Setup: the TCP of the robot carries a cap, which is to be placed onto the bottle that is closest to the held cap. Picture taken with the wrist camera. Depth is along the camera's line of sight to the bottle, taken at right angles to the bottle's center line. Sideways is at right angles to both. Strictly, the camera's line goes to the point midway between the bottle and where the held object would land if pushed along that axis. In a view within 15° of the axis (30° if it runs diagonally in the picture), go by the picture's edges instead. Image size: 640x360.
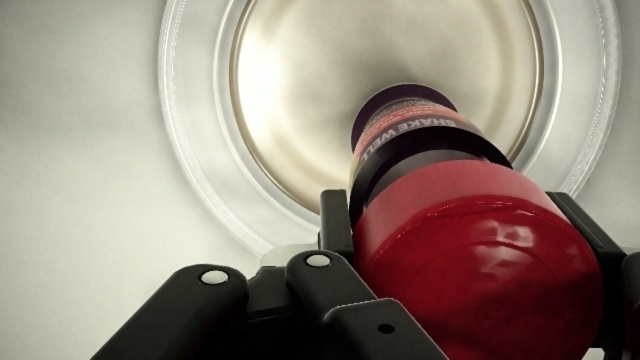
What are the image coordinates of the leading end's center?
(456, 263)
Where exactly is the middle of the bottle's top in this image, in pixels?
(440, 223)
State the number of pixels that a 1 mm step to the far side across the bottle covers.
3.4
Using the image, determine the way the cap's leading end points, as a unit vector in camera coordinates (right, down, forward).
[-0.01, -0.35, 0.94]
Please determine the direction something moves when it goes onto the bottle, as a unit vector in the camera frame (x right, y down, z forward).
[0.04, -0.28, 0.96]
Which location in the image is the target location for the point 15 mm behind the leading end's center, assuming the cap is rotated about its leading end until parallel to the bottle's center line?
(467, 293)
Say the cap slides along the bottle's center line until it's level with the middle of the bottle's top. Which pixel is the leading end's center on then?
(436, 213)
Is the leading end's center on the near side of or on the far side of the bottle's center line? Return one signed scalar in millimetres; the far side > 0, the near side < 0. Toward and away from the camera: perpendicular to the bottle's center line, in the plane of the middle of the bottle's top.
-3
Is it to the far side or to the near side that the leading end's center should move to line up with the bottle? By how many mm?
3 mm to the far side
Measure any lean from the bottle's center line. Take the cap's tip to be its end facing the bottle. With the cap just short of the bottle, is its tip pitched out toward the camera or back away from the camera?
Out toward the camera
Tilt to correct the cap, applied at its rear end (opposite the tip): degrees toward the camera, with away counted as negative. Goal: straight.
5°
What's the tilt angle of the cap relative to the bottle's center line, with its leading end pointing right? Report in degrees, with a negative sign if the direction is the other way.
-1
